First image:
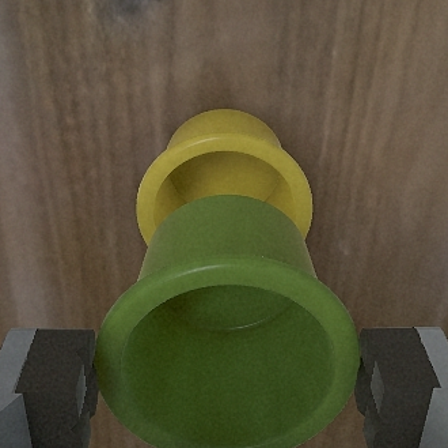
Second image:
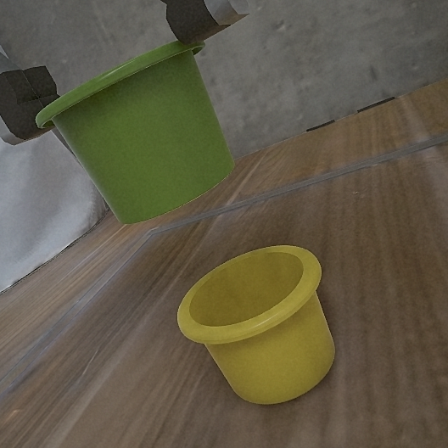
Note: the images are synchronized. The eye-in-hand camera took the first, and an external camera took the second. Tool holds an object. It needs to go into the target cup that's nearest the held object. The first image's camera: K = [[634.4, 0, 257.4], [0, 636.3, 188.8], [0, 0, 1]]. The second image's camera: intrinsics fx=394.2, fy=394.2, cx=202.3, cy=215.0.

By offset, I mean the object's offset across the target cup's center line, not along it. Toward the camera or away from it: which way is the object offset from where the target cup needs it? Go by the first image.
Toward
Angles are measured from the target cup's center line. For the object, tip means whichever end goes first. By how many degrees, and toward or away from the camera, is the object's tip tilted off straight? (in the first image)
1.5 degrees, away from the camera.
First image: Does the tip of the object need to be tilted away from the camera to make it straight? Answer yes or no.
no
